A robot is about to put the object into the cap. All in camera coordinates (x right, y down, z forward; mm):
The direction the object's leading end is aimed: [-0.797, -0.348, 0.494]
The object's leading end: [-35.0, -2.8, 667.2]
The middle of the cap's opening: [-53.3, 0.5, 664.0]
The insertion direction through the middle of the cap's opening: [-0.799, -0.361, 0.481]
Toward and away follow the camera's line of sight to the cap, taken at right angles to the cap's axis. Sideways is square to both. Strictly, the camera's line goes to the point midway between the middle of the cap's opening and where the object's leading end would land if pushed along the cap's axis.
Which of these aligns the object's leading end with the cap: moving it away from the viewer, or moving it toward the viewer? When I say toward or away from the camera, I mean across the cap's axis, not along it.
Toward

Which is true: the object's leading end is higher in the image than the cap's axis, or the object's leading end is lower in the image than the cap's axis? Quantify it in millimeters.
Higher, 10.8 mm

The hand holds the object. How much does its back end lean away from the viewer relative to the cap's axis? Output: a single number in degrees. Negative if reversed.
-1

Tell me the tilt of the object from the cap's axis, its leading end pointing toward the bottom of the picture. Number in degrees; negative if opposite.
1
